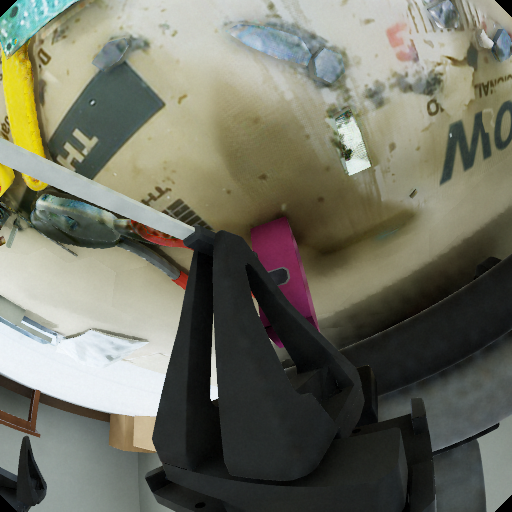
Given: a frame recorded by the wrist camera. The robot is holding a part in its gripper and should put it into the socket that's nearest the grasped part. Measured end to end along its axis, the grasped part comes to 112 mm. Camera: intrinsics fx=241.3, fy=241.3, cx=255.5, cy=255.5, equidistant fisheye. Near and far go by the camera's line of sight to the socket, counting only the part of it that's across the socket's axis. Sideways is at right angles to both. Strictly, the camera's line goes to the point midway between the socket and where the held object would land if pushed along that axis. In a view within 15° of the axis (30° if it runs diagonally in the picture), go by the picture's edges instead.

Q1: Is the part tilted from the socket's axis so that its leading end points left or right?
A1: Right
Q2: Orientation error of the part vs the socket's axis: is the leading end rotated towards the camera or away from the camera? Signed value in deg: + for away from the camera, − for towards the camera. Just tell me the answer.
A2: 11
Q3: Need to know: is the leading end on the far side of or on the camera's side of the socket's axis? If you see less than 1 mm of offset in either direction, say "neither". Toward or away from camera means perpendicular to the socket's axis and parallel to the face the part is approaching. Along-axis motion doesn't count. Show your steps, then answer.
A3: Leading end at (251, 261), socket at (276, 277)
Gap along the axis ≈ 22.4 mm
Pushed straight in, it lands at (267, 285)
Its miss has a component of 2.8 px towards the camera
Scale that way ≈ 1.49 px/mm
Offset = 2.8 / 1.49 = 1.9 mm
Answer: Camera's side
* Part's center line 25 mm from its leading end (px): (214, 245)
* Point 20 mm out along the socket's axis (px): (263, 255)
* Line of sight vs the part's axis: 39 deg
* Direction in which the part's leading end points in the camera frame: [0.57, 0.26, 0.78]
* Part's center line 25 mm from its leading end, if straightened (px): (227, 223)
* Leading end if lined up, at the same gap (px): (261, 251)
